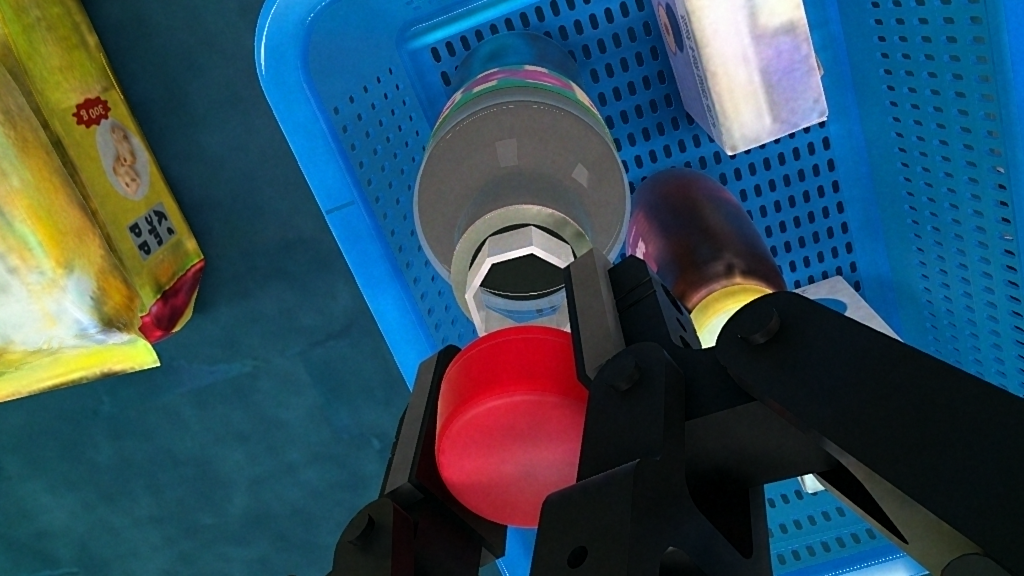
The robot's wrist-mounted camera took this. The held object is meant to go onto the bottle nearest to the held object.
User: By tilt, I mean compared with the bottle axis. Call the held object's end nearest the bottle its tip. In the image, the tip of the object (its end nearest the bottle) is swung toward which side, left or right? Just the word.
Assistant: right

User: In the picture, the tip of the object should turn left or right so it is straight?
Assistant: left

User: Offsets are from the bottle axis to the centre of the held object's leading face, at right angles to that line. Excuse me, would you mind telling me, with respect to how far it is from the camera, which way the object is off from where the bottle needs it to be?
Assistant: Too far from the camera

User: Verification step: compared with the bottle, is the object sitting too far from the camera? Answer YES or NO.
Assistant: YES

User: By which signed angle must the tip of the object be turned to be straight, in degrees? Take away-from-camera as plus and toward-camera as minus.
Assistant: +6°

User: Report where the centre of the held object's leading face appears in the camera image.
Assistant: (531, 400)

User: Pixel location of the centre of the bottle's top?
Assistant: (525, 302)

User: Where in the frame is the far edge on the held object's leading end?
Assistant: (534, 468)

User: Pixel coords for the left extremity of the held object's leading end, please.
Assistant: (440, 401)

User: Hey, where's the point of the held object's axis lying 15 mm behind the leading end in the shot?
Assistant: (530, 462)

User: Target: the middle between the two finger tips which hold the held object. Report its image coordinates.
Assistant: (538, 356)

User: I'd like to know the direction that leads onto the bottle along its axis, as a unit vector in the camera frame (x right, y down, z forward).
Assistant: [0.00, -0.41, 0.91]

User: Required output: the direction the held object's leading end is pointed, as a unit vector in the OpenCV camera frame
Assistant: [0.03, -0.51, 0.86]

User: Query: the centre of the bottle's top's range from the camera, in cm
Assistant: 16.6 cm

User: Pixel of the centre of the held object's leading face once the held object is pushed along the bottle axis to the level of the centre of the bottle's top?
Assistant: (527, 308)

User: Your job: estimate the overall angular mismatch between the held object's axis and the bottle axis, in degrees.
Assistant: 7°
